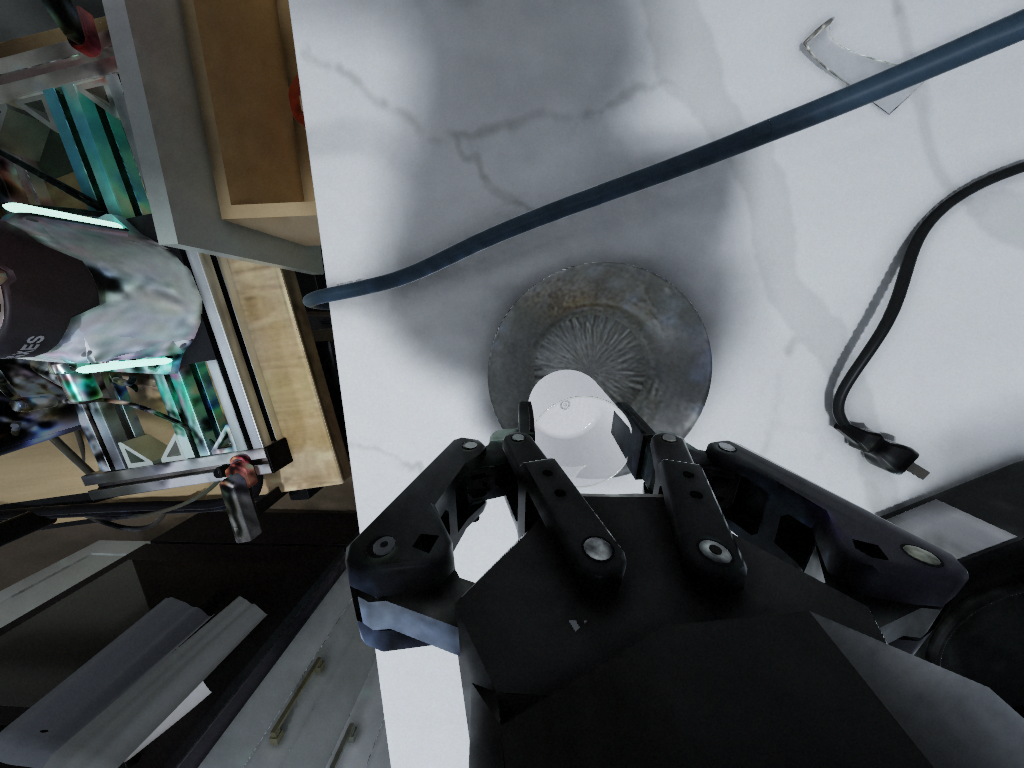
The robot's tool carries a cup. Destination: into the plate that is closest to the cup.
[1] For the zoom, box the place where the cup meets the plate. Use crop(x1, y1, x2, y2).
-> crop(280, 160, 740, 620)
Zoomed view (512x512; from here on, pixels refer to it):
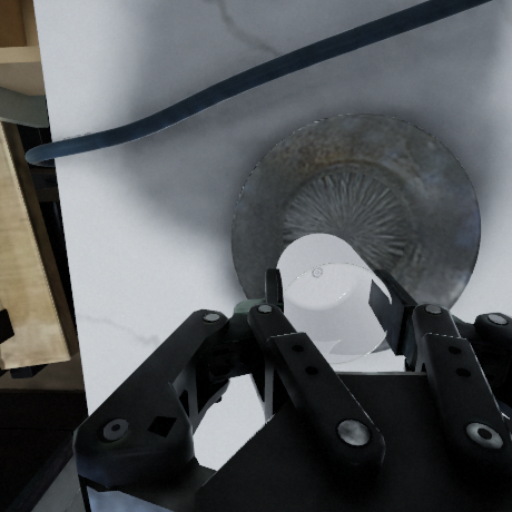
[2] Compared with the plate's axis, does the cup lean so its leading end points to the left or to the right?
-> Left
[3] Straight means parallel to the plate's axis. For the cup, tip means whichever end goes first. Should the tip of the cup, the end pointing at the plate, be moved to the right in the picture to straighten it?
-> Yes
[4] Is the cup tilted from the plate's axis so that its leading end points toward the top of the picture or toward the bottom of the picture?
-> Up
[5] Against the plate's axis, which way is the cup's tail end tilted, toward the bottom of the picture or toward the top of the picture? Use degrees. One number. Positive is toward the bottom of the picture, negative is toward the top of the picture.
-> 6
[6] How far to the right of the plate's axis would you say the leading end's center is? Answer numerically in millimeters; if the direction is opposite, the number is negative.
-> -19.0
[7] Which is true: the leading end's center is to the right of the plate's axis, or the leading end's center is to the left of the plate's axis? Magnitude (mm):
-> Left, 19.0 mm
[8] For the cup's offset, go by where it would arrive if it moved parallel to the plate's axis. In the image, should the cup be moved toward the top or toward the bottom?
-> Top
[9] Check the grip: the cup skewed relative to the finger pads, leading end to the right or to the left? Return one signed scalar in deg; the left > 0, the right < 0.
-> 0
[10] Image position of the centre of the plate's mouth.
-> (352, 243)
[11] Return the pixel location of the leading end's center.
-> (317, 271)
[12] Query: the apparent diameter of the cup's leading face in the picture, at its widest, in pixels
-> 82 px
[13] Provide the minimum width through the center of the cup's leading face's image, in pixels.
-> 74 px
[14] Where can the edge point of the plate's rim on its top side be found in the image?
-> (359, 115)
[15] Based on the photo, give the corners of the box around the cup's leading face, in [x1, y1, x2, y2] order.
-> [276, 232, 357, 308]
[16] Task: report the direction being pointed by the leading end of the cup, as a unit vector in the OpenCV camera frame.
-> [0.01, -0.31, 0.95]
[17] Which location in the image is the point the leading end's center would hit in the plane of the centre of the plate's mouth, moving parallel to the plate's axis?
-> (316, 269)
